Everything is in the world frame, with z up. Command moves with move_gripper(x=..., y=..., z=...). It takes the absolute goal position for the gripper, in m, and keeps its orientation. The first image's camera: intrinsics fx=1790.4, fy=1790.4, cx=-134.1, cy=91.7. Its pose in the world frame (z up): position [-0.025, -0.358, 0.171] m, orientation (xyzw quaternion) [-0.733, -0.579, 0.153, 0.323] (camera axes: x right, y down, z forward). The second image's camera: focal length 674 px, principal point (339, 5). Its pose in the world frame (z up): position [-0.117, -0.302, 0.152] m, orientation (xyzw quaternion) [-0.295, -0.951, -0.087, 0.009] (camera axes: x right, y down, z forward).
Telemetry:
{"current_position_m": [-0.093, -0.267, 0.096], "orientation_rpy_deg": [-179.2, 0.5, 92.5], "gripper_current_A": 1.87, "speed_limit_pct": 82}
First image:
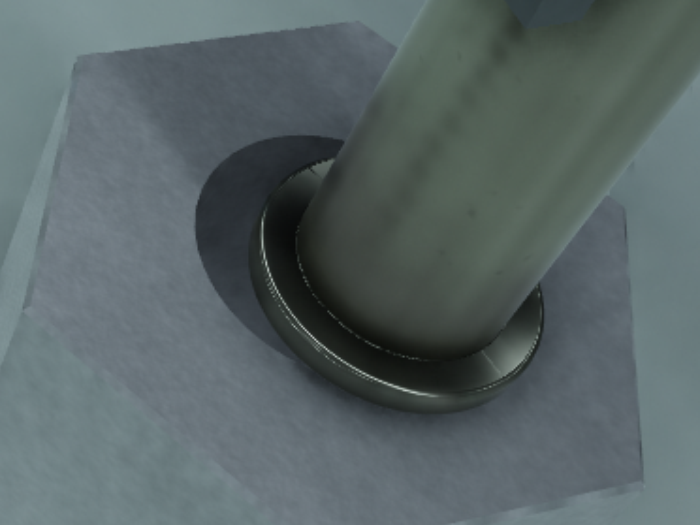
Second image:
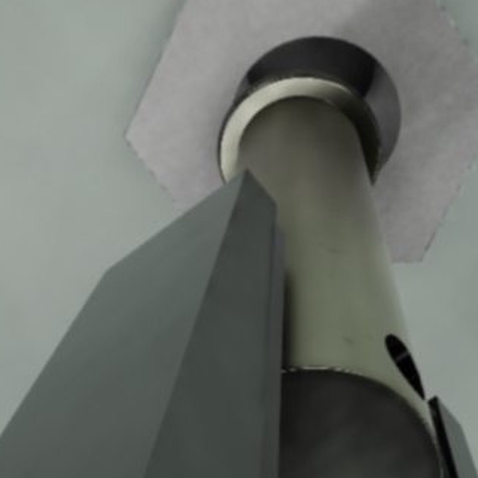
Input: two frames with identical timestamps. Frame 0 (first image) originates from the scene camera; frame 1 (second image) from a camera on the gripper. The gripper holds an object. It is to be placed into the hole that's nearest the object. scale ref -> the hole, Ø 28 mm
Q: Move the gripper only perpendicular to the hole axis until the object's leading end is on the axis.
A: move_gripper(x=-0.098, y=-0.269, z=0.096)

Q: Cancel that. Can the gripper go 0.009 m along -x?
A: move_gripper(x=-0.102, y=-0.267, z=0.096)
